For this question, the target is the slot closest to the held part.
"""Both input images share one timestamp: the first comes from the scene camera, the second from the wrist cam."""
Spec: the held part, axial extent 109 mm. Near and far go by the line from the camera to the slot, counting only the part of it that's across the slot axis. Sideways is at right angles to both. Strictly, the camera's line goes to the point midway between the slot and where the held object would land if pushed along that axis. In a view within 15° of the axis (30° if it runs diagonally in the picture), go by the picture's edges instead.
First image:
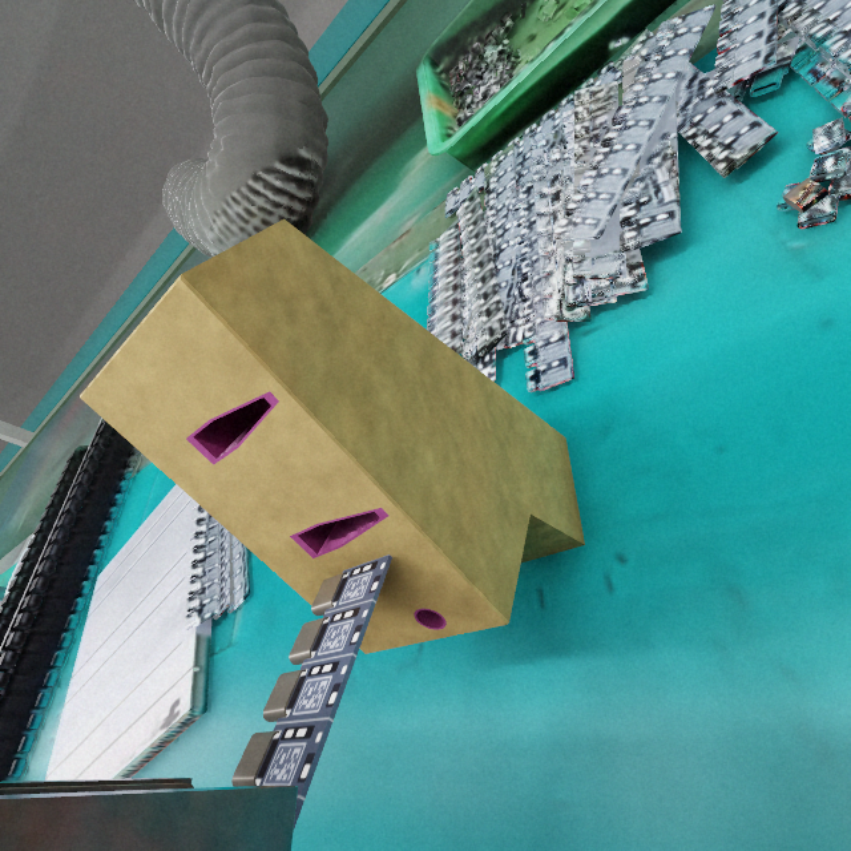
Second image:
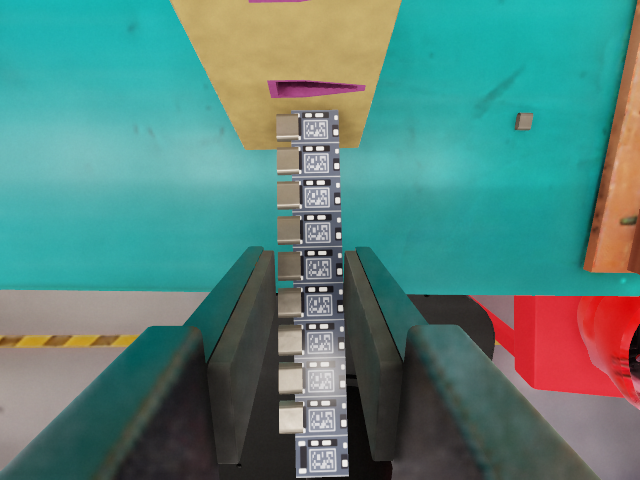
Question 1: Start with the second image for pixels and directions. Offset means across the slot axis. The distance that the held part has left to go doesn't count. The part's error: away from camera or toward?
Away from the camera.
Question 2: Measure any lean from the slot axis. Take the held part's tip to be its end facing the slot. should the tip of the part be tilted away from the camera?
yes
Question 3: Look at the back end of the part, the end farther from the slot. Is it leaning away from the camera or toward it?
Away
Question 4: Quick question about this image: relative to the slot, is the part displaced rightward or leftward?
It's displaced leftward.
